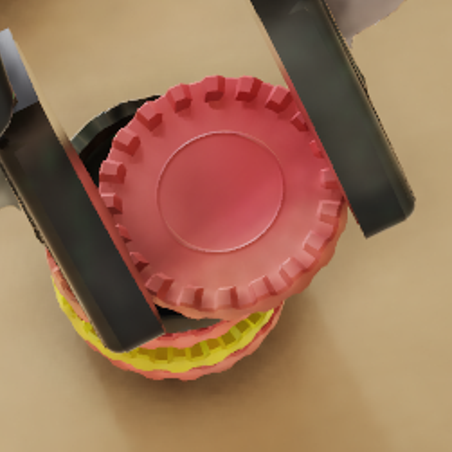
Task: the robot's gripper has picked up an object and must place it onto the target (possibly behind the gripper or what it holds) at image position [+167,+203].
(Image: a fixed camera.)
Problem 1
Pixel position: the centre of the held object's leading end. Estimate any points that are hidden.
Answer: (225, 203)
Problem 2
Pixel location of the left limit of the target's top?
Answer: (44, 198)
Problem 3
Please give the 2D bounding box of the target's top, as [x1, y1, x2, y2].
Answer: [47, 92, 288, 319]
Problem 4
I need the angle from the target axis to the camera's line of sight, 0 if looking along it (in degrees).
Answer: 22 degrees
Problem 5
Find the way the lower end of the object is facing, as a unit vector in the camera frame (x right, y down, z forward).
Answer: [0.29, 0.40, 0.87]
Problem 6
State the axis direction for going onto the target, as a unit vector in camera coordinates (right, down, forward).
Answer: [0.08, 0.43, 0.90]
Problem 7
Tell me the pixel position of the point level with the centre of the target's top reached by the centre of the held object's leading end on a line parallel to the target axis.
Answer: (224, 222)
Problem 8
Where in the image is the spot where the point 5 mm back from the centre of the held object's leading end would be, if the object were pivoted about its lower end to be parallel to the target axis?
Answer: (226, 188)
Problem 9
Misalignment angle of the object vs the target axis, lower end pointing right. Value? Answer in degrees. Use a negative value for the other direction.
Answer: 12
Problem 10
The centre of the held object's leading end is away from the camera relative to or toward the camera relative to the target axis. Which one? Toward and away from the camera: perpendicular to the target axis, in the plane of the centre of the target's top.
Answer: toward
